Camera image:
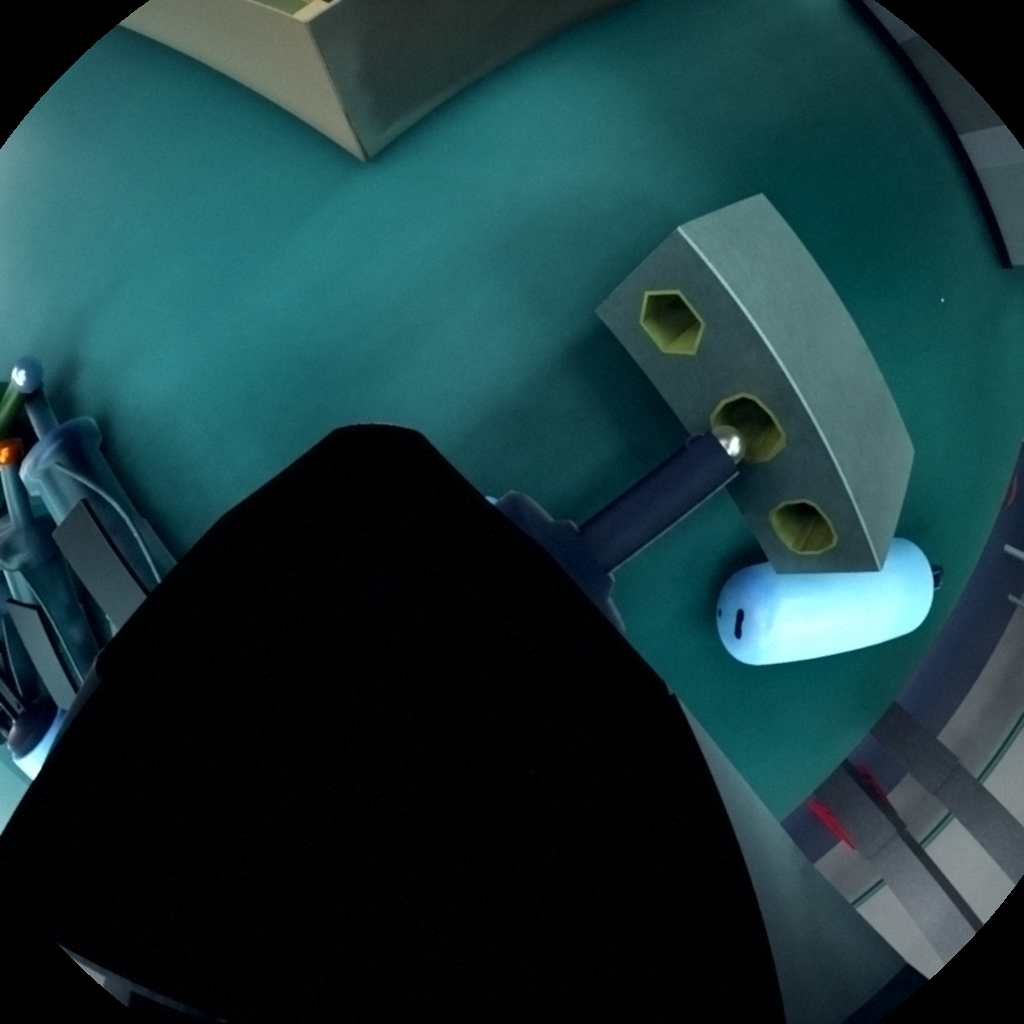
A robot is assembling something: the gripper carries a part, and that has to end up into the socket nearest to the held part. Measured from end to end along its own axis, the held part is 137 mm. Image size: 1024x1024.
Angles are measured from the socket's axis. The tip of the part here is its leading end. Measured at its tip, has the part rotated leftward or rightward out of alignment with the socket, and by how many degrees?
Rightward, 12°
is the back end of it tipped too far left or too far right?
left
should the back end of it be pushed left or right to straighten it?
right
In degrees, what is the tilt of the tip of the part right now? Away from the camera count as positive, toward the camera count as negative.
-27°
